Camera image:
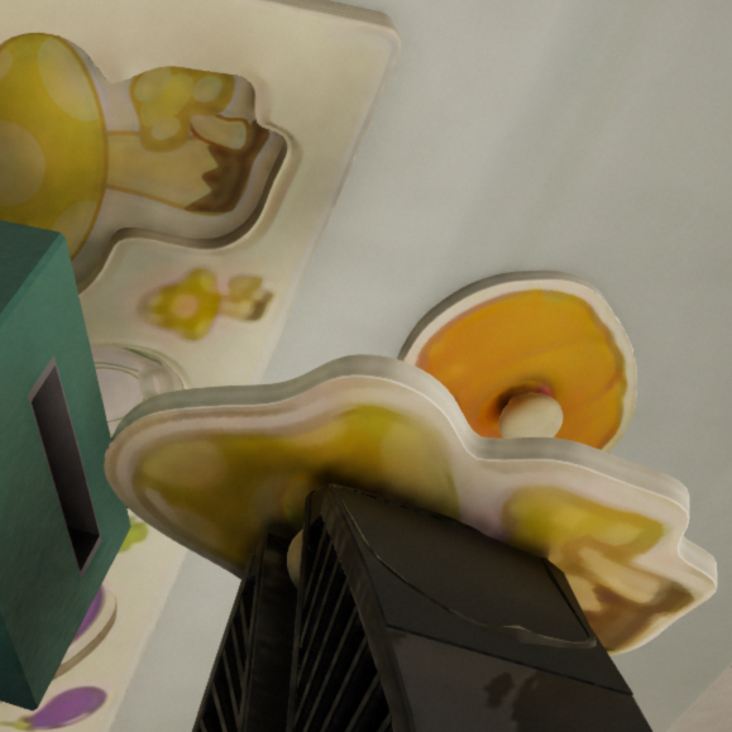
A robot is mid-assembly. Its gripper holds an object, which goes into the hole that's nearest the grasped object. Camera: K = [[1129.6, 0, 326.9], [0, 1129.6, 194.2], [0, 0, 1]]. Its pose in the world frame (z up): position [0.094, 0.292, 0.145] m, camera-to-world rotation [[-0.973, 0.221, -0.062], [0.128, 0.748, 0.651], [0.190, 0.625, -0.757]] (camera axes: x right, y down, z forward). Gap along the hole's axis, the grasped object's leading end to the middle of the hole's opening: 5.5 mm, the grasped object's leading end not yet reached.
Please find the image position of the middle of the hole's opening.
[68, 474]
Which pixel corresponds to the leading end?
[108, 464]
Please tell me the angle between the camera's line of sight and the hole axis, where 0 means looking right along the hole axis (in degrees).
67
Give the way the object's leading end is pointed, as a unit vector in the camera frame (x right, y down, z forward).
[-0.97, -0.12, 0.19]
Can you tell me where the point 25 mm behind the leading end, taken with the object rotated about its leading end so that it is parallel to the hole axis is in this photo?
[314, 517]
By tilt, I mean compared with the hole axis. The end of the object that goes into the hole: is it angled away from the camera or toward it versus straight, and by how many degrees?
Toward the camera, 2°
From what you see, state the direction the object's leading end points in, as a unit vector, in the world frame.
[0.91, -0.09, -0.41]
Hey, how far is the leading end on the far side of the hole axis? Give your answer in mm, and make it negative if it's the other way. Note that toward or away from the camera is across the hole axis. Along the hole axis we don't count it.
-3
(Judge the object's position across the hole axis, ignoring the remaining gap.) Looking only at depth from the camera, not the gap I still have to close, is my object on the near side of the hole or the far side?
It's on the near side.
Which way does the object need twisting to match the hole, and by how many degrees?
Clockwise, 2°
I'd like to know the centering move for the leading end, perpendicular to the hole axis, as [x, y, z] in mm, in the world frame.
[0.6, 3.3, 0.4]
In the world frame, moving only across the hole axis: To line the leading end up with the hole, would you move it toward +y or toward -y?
+y
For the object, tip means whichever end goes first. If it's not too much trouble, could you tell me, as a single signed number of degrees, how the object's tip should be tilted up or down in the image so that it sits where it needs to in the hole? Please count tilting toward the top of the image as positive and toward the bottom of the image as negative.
+4°
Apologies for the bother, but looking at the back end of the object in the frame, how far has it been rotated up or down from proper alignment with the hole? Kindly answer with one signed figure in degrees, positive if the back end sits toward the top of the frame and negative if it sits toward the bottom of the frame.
+4°
